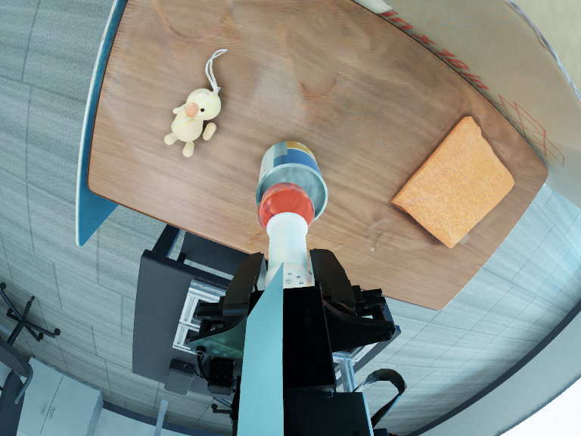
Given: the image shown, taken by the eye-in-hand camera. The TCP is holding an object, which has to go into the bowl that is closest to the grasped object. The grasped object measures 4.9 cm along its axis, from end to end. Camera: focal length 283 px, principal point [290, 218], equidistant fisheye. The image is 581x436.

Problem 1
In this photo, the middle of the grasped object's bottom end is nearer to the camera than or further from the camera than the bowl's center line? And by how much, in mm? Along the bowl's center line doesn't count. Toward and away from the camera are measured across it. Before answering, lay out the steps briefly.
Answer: Leading end at [287, 228], bowl at [286, 214]
Gap along the axis ≈ 29.7 mm
Pushed straight in, it lands at [286, 208]
Its miss has a component of 6.2 px nearer to the camera
Scale that way ≈ 1.08 px/mm
Offset = 6.2 / 1.08 = 5.7 mm
Answer: nearer, 5.7 mm
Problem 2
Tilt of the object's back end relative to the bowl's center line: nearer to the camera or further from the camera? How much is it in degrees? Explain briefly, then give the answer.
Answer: If it were straight, the object would be seen about 33° from end-on
It's seen about 41° from end-on
Its back end leans 41 - 33 = 8° further from the camera, so its leading end points nearer to the camera
Answer: further, 8°
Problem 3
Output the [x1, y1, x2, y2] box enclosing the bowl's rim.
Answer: [260, 190, 312, 235]
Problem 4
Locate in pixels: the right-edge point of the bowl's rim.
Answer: [312, 213]
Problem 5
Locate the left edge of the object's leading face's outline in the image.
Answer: [266, 229]
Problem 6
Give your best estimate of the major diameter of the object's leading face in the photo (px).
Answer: 41 px
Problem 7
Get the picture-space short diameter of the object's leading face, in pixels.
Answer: 31 px
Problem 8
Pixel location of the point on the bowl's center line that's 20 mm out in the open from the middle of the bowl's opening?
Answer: [286, 227]
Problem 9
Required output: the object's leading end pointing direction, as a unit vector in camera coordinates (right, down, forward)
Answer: [-0.02, -0.63, 0.78]
